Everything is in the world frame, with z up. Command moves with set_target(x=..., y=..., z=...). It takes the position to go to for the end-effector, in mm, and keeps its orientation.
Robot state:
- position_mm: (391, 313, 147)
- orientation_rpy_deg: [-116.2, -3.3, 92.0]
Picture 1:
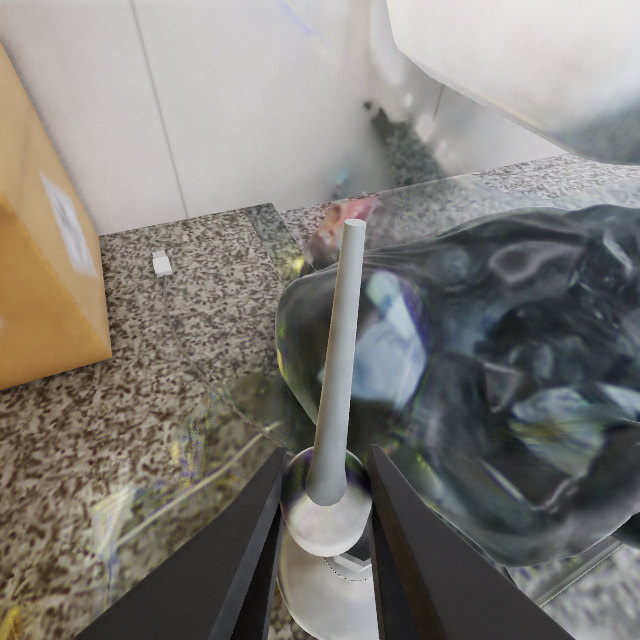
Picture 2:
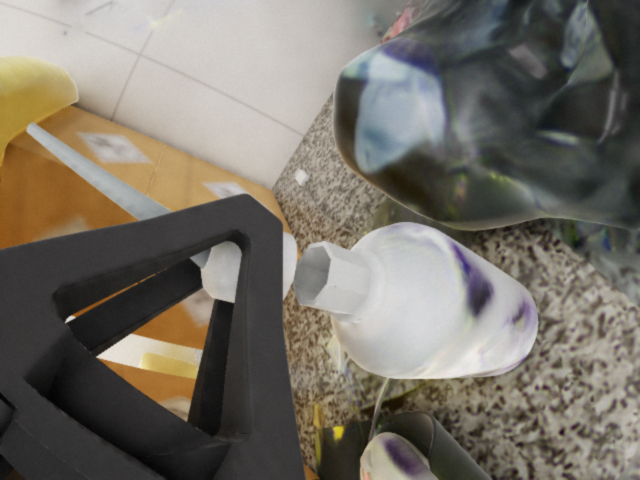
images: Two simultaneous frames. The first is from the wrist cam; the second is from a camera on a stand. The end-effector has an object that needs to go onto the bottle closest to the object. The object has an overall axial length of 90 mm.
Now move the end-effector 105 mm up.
set_target(x=391, y=313, z=252)
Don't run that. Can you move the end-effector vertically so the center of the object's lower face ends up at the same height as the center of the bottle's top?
set_target(x=391, y=313, z=142)
